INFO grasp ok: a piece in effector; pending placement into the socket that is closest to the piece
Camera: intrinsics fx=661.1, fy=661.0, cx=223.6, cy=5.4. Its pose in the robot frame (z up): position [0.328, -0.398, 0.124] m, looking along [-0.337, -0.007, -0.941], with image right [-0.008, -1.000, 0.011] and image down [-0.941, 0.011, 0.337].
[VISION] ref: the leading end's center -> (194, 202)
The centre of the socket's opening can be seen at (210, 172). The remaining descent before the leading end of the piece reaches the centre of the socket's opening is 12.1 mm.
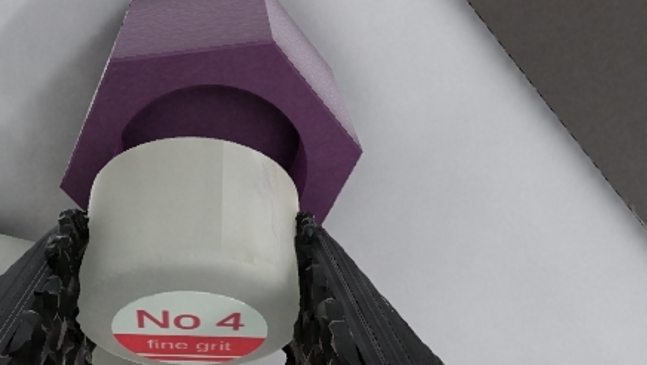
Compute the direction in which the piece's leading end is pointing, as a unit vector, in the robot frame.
[0.34, -0.02, -0.94]

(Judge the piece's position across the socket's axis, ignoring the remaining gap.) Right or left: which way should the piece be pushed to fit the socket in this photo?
It should be pushed to the right.

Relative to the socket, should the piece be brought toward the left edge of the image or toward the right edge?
It should be brought toward the right edge.

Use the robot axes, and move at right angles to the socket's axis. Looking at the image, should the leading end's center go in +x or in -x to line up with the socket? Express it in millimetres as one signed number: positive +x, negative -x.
-2.9

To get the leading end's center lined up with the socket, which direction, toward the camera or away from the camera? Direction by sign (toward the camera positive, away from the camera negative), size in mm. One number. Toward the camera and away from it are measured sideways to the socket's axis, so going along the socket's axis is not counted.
-2.8

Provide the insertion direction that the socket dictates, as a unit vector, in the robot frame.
[0.00, 0.00, -1.00]

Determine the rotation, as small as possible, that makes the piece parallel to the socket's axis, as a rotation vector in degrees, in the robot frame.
[1, 20, 0]

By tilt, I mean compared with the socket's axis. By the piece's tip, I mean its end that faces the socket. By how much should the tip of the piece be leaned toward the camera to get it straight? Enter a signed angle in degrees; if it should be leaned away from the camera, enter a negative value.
-20°
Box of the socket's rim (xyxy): [113, 84, 307, 251]
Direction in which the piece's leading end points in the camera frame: [0.01, -0.63, 0.77]
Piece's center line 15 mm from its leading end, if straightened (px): (191, 275)
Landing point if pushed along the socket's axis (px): (197, 157)
